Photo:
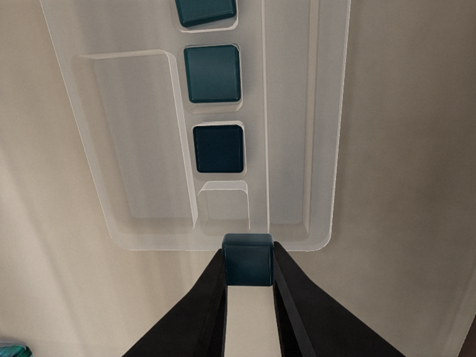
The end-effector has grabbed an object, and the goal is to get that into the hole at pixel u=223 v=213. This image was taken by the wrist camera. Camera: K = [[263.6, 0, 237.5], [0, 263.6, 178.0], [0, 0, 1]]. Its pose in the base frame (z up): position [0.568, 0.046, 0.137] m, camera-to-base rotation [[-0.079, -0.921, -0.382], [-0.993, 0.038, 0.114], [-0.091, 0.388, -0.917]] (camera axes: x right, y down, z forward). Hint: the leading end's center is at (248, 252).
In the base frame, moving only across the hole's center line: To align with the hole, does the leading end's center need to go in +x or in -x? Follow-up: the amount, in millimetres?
15 mm +x
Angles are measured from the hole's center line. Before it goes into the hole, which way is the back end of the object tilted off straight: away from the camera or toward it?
The back end is tilted 6° toward the camera.
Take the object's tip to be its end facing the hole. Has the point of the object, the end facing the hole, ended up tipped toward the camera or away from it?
Away from it
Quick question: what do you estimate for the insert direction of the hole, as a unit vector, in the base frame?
[0.00, 0.00, -1.00]
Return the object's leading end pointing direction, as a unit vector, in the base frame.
[-0.10, 0.01, -1.00]
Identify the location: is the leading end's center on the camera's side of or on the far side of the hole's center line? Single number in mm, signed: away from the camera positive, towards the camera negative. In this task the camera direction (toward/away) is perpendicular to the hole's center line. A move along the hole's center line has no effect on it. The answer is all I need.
12
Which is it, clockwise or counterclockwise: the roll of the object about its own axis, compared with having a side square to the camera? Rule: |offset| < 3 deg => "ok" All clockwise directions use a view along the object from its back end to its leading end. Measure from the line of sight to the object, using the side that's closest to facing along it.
counterclockwise
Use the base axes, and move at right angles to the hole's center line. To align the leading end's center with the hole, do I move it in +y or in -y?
+y
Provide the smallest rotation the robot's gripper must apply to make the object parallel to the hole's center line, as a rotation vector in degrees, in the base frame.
[-1, -6, 0]
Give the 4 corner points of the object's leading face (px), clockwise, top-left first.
(224, 231), (272, 231), (272, 273), (227, 272)
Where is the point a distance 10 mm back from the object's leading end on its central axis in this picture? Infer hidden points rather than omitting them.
(247, 266)
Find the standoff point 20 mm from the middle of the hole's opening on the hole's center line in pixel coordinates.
(216, 241)
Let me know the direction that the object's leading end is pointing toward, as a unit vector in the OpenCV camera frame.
[0.09, -0.30, 0.95]
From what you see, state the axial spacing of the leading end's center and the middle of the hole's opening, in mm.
8
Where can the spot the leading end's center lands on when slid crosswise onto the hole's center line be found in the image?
(220, 224)
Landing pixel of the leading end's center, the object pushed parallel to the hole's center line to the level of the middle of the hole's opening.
(249, 240)
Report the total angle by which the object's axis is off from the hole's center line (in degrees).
6
